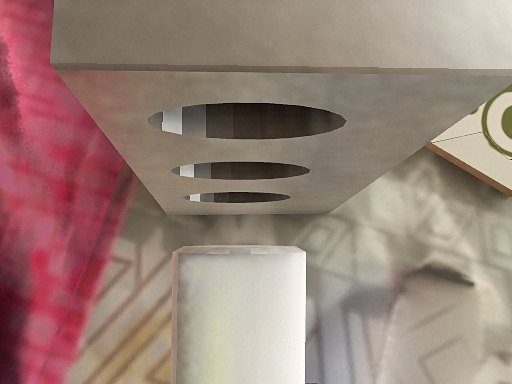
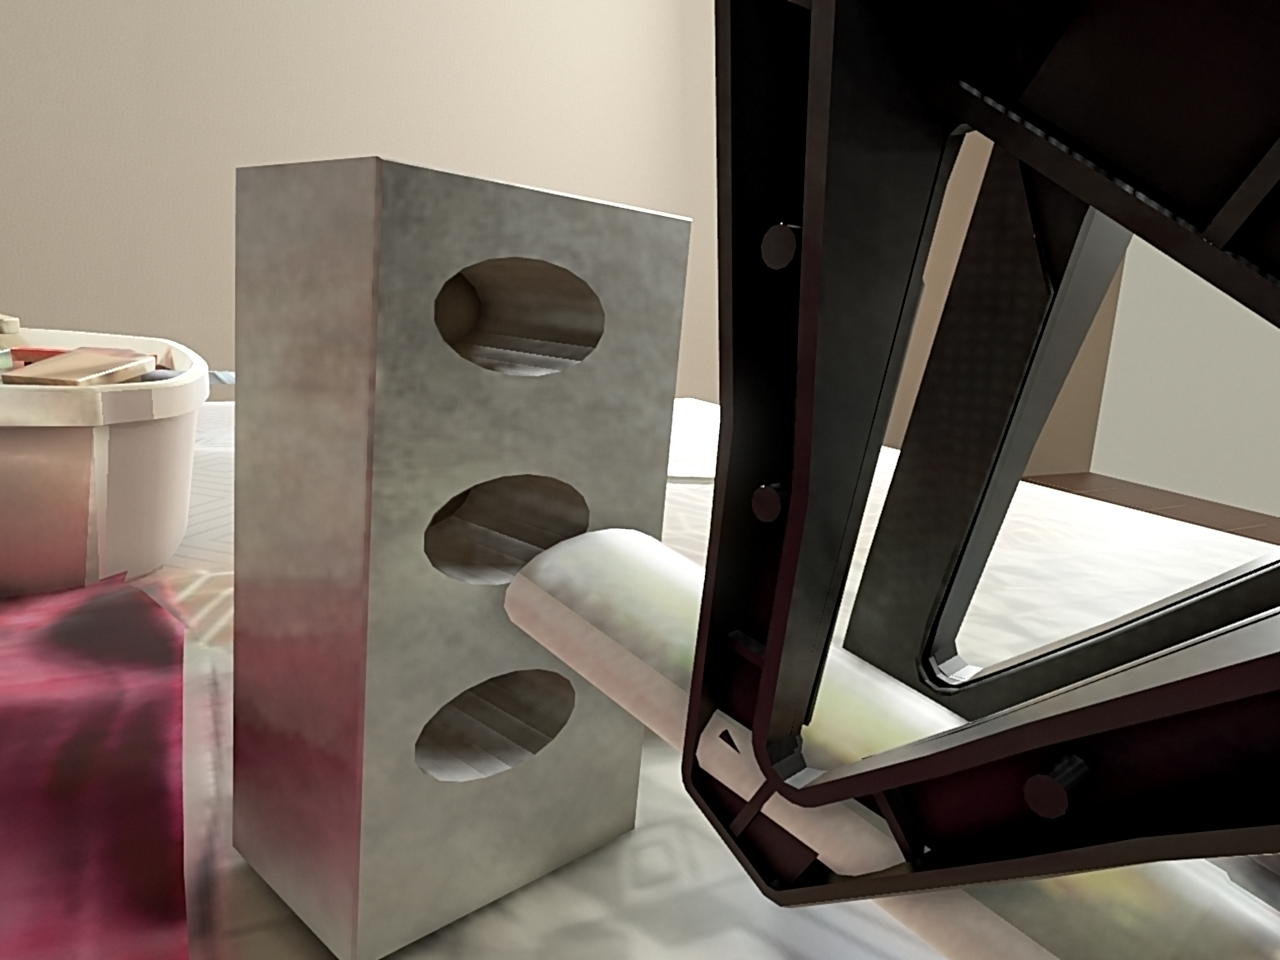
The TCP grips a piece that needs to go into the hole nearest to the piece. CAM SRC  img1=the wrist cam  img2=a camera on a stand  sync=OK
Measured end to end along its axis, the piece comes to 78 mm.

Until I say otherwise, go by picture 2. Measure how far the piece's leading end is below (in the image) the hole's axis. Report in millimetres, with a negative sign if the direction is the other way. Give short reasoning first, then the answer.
Leading end at (584, 576), hole at (513, 529)
Gap along the axis ≈ 13.8 mm
Pushed straight in, it lands at (510, 548)
Its miss has a component of 18.5 px toward the bottom of the picture
Scale that way ≈ 7.96 px/mm
Offset = 18.5 / 7.96 = 2.3 mm
Answer: 2.3

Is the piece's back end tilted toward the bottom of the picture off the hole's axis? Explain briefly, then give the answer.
Leading end at (584, 576)
50 mm back along its center line: (977, 837)
If it were straight, that would be at (1008, 737)
The difference has a component of 107.6 px toward the bottom of the picture
At about 12.48 px/mm, that's 107.6 / 12.48 = 8.6 mm
Its back end leans asin(8.6 / 50) = 10° that way, so its leading end points toward the top of the picture
Answer: Yes

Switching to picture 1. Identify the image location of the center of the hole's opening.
(241, 171)

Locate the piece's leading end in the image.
(240, 245)

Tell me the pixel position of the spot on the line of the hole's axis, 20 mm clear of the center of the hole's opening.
(242, 278)

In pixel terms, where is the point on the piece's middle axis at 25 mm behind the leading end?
(238, 378)

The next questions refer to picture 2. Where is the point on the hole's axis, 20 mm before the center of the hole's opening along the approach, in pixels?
(626, 569)

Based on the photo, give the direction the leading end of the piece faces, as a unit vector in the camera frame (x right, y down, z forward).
[-0.68, -0.36, 0.63]

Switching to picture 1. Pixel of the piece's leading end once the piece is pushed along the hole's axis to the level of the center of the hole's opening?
(239, 174)
